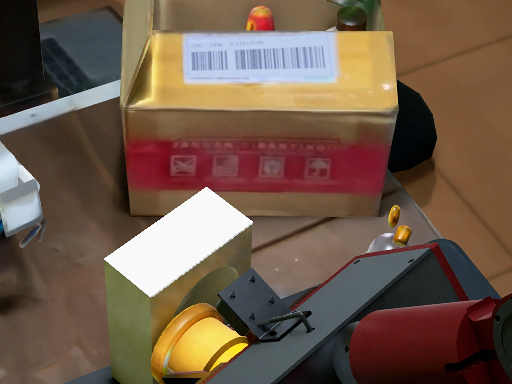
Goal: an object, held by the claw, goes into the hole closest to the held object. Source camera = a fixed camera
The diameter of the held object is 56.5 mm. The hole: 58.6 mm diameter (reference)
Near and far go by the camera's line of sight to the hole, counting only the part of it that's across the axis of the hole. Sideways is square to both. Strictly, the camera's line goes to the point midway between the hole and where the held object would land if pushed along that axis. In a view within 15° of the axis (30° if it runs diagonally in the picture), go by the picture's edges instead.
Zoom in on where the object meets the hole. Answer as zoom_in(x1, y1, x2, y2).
zoom_in(80, 194, 270, 384)
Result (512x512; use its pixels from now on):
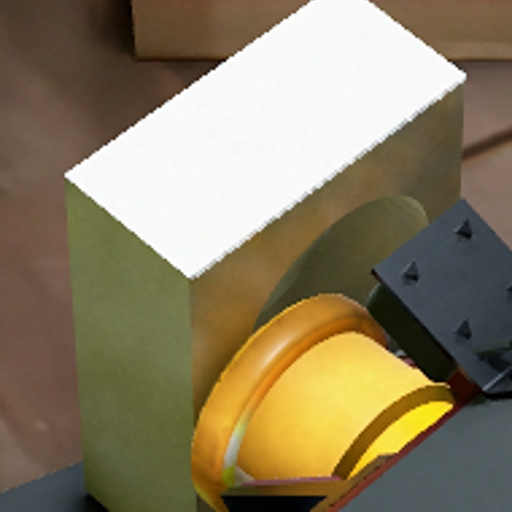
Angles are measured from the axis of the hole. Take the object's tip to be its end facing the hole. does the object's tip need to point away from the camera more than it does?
no
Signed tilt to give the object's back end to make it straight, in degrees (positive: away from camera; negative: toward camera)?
+2°
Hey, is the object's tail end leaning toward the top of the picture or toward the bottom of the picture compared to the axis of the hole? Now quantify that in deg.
Up, 3 degrees
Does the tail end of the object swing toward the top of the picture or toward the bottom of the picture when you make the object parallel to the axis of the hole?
Down
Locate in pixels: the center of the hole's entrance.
[337, 303]
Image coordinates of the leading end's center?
[274, 397]
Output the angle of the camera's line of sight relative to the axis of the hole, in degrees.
63 degrees
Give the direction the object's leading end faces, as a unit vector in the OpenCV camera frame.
[-0.73, -0.47, 0.49]
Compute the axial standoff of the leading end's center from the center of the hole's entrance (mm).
1.8 mm
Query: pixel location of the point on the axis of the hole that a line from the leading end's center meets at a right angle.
[342, 307]
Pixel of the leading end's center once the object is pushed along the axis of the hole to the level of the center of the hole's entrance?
[268, 392]
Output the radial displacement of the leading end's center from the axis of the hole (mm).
25.4 mm
